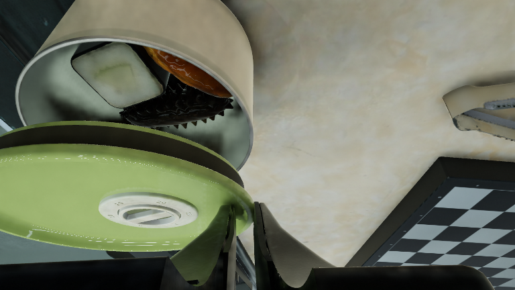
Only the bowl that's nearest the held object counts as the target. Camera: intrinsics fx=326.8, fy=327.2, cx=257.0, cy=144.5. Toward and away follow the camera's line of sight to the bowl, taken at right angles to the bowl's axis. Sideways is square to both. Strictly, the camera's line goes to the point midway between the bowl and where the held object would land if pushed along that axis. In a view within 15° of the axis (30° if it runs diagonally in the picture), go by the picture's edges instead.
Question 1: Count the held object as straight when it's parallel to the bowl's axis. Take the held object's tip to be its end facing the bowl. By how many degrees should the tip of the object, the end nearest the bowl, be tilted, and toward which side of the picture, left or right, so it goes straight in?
7° to the right
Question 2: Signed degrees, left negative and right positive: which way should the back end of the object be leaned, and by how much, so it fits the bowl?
-7°
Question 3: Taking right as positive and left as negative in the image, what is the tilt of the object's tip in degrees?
-7°
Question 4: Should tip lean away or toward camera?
away
